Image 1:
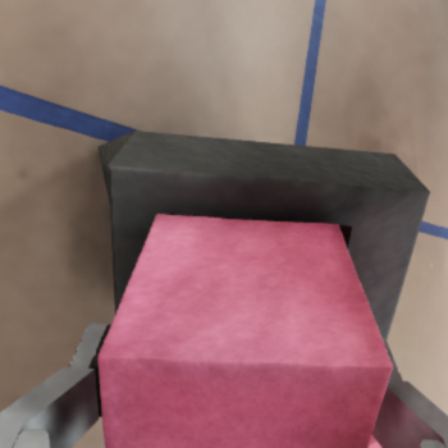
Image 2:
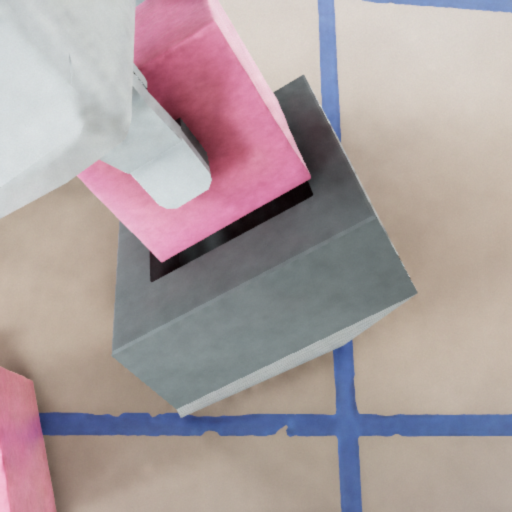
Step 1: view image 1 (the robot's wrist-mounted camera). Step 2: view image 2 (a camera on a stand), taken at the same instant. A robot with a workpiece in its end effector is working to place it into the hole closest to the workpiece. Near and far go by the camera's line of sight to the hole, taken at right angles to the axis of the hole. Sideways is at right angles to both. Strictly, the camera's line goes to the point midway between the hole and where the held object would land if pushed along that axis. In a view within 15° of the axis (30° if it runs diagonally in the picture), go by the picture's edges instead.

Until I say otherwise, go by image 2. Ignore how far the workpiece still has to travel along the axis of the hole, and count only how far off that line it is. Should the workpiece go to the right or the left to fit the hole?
It should go to the left.

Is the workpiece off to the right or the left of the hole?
It's off to the right.

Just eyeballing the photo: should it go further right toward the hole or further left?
It should go further left.

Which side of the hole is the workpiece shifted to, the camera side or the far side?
The far side, 2 mm.
